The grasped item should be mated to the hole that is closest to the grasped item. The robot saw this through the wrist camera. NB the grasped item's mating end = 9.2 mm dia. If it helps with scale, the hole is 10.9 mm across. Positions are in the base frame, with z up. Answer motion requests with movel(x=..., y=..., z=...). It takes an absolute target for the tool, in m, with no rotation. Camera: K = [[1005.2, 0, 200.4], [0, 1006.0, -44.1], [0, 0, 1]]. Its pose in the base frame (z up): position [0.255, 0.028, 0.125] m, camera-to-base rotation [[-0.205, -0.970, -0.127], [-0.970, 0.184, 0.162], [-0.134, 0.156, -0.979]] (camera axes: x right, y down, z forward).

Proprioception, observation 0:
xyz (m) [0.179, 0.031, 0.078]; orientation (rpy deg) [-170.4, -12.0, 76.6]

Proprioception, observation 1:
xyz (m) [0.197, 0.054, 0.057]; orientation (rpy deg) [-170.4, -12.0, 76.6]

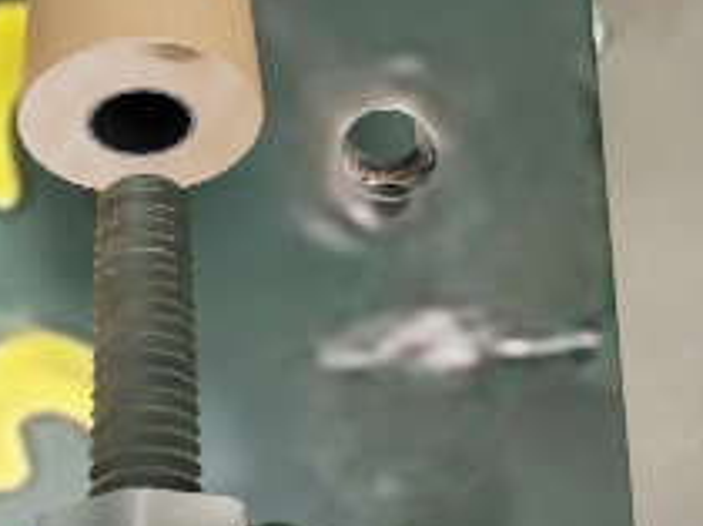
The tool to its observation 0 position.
movel(x=0.179, y=0.031, z=0.078)
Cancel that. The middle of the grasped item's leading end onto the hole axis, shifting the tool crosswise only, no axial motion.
movel(x=0.194, y=0.055, z=0.055)
